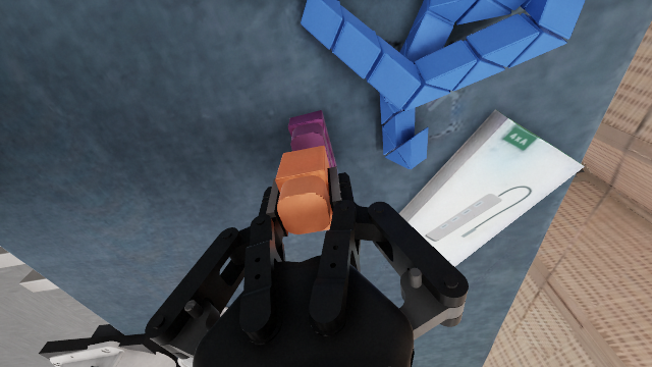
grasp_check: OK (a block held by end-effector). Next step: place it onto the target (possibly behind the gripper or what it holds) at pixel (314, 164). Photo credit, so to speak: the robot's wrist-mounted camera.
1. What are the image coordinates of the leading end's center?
[313, 185]

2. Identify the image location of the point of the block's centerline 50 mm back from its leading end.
[311, 228]

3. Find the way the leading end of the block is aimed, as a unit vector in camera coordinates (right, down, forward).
[-0.01, -0.53, 0.85]

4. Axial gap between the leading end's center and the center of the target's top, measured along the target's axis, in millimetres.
30.8 mm

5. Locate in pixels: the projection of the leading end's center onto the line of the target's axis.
[314, 185]

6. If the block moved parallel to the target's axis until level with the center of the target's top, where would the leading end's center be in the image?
[314, 164]

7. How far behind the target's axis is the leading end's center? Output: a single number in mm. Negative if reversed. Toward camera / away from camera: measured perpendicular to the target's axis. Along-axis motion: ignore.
-0.3

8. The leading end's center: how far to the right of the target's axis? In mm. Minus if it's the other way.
-0.2

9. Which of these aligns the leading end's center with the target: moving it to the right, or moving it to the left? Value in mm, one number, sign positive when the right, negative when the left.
0.2

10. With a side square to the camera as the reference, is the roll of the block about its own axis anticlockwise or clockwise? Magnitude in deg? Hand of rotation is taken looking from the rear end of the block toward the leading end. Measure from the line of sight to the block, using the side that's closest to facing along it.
Anticlockwise, 16.0 degrees

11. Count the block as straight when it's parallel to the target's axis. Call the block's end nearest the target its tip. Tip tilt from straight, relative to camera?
5.0° away from the camera.

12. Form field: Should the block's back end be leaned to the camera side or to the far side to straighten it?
The back end should be leaned 5.0° to the far side.

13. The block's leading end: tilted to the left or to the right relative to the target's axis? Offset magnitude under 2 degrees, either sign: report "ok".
ok

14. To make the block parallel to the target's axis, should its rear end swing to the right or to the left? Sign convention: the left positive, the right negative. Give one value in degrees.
-1.0
